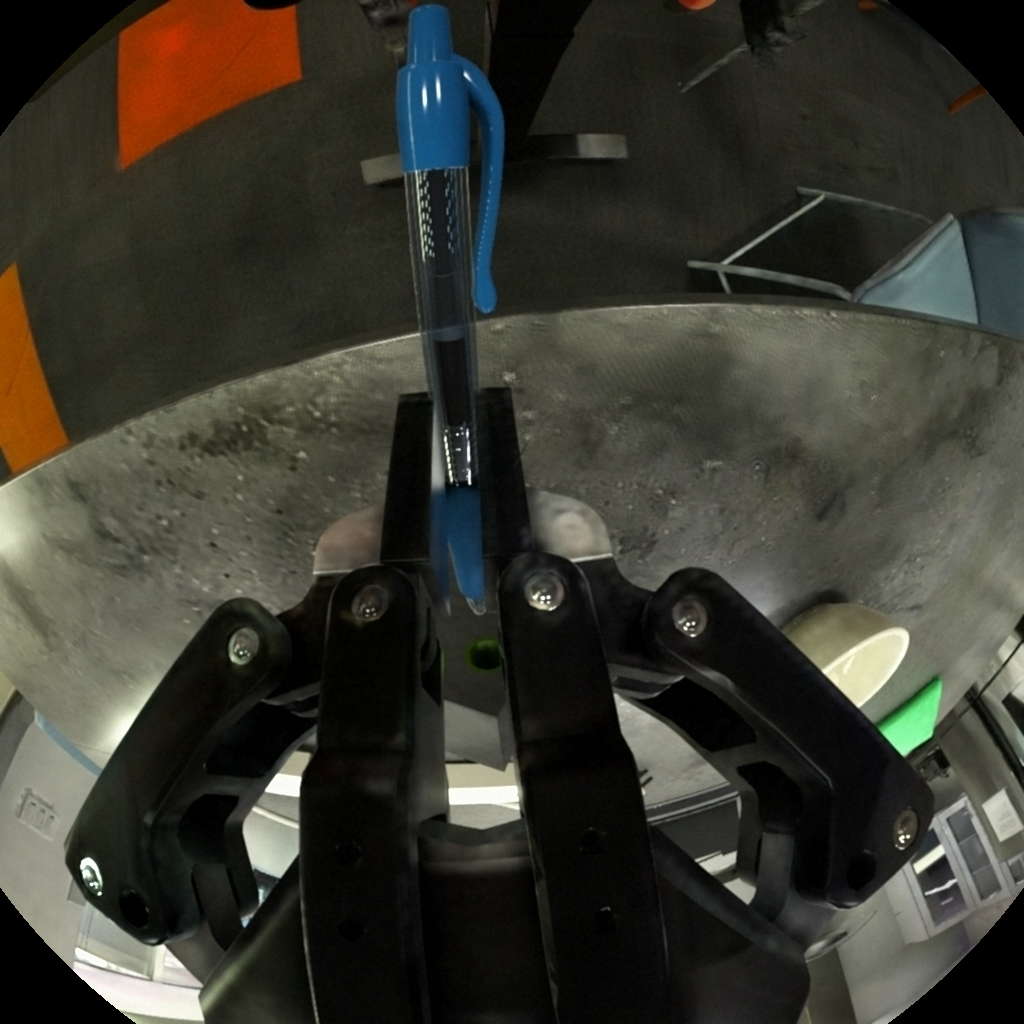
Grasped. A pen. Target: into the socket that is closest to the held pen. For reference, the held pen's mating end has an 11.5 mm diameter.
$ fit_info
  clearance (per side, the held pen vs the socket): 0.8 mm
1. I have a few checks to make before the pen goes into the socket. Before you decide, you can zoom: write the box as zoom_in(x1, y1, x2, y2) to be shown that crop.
zoom_in(370, 520, 620, 770)
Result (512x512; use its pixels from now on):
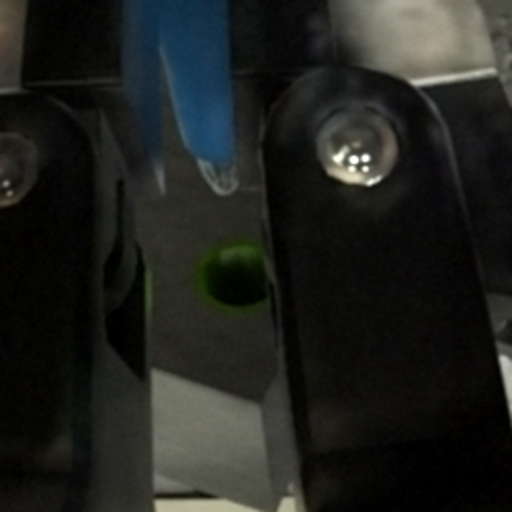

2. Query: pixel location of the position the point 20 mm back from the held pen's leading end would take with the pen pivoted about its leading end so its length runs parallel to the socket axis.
x=213, y=83

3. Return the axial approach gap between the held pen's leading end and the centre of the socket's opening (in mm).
24.1

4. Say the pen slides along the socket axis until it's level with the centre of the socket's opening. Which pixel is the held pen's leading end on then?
x=238, y=288

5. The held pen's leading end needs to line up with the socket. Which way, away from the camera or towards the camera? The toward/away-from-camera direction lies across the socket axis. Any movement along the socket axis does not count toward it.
Away

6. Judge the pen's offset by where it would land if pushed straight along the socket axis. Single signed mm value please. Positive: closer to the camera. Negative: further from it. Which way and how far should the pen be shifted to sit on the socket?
-2.6

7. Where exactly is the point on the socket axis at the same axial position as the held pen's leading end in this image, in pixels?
x=229, y=175

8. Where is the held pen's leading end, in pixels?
x=225, y=188

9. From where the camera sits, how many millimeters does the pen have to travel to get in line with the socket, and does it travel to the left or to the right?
0.7 mm, to the right

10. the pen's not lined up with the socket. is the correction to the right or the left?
to the right

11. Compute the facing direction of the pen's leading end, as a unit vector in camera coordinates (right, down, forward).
[0.01, 0.72, 0.69]

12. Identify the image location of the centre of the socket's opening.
x=241, y=275

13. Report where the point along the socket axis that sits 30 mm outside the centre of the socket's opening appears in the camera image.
x=225, y=146

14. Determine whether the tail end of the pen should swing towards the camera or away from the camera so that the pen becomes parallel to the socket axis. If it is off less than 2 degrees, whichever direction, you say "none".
Away

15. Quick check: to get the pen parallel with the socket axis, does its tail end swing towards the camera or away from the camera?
Away

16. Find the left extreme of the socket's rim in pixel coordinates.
x=202, y=280
